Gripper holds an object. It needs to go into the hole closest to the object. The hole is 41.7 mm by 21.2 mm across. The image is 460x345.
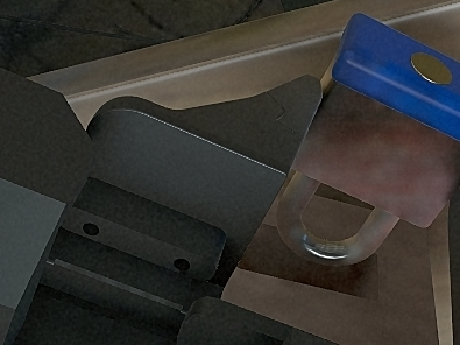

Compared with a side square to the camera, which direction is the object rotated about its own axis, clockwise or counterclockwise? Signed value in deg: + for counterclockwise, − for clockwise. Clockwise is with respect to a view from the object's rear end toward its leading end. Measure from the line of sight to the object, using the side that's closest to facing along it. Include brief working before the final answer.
Across its leading end, its midline runs from (287, 247) to (328, 265)
Square to the camera, that would run from (289, 243) to (327, 269)
So it's rolled about 14° counterclockwise
Final answer: 14

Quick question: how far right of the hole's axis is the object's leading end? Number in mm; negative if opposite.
-0.6

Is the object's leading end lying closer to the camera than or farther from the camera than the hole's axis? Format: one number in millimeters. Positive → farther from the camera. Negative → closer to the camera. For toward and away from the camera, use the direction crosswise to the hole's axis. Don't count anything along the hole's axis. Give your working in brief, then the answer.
Leading end at (308, 256), hole at (309, 259)
Gap along the axis ≈ 4.9 mm
Pushed straight in, it lands at (303, 269)
Its miss has a component of 11.4 px closer to the camera
Scale that way ≈ 2.31 px/mm
Offset = 11.4 / 2.31 = 4.9 mm
Final answer: -4.9

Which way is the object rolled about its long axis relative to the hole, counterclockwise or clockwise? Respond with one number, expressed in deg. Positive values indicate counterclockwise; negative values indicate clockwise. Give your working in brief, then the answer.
Across its leading end, its midline runs from (287, 247) to (328, 265)
Matched to the hole, that would run from (287, 248) to (329, 263)
So it's rolled about 5° clockwise
Final answer: -5

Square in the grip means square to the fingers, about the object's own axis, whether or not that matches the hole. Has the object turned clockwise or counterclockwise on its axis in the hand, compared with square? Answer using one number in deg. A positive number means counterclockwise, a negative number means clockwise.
-2

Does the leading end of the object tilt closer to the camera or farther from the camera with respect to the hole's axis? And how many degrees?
farther, 5°
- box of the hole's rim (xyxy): [232, 218, 378, 301]
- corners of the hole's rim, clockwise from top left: (242, 218), (377, 252), (378, 301), (232, 267)
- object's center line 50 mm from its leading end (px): (390, 131)
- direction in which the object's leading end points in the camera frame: [-0.46, 0.71, 0.54]
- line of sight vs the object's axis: 46°
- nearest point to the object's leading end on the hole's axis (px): (314, 246)
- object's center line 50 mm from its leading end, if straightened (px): (364, 108)
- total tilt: 10°
